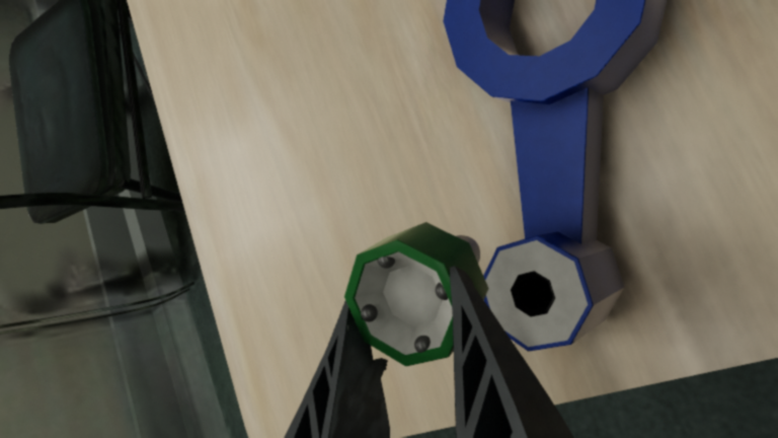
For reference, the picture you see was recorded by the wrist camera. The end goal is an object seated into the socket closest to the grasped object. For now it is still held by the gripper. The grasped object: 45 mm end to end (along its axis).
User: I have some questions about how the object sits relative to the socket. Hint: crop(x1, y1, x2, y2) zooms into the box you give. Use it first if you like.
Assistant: crop(350, 130, 600, 380)
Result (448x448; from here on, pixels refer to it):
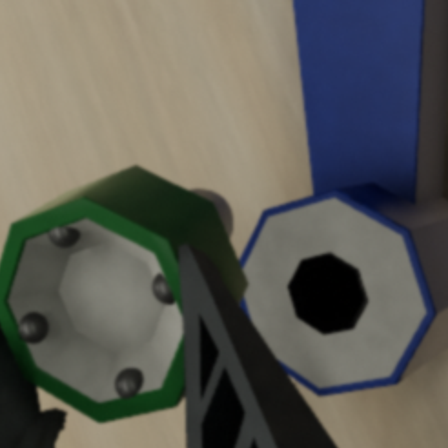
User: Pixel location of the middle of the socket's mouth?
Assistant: (326, 294)
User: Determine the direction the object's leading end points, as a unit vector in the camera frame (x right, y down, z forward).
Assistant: [0.46, -0.24, 0.85]
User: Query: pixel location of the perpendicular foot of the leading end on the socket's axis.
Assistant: (277, 313)
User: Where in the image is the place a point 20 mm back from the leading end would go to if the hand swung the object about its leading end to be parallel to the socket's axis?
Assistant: (144, 227)
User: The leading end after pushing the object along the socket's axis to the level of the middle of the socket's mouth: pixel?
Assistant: (260, 206)
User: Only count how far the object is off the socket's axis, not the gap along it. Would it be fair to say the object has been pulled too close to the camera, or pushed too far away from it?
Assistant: pushed
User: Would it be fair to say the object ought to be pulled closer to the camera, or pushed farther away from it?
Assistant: pulled
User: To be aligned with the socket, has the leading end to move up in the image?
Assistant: No
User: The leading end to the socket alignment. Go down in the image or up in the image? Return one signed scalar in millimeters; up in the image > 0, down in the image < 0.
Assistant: -19
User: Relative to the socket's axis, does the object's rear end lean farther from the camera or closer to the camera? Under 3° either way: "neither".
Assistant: Closer
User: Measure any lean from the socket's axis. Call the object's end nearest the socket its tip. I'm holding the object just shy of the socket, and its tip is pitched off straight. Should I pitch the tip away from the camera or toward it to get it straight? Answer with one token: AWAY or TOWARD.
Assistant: TOWARD
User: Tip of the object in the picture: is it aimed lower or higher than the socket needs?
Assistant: higher
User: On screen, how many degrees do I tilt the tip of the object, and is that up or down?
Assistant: 14°, down
